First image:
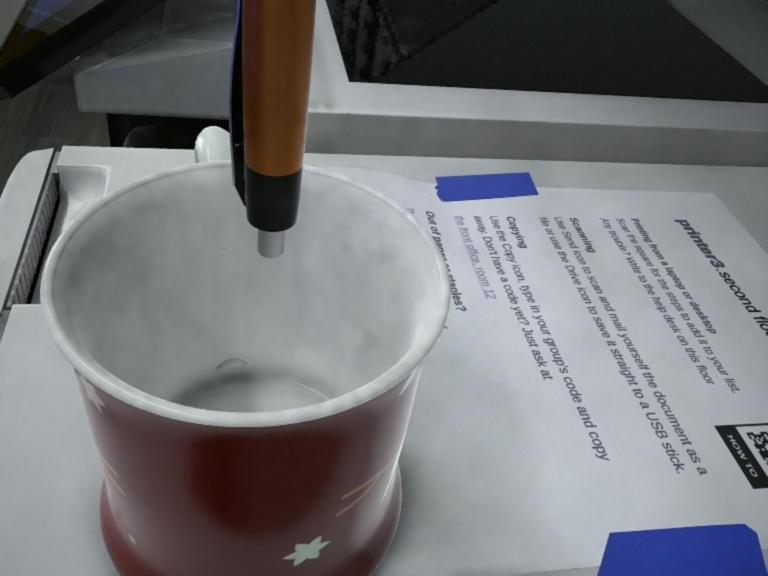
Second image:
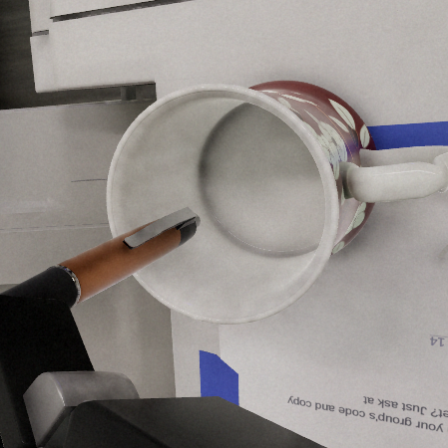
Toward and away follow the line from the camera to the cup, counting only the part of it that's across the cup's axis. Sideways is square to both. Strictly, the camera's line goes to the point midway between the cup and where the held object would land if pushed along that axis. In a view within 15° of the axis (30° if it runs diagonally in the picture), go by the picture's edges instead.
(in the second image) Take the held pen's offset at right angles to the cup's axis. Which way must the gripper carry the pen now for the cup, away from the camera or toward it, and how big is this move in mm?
Toward the camera, 5 mm.

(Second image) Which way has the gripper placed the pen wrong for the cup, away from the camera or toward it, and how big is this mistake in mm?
Away from the camera, 5 mm.

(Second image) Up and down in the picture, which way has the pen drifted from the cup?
Down

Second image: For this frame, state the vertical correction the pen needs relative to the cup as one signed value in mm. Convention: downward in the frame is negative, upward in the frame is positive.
+1 mm

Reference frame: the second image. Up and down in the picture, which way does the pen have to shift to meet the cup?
Up
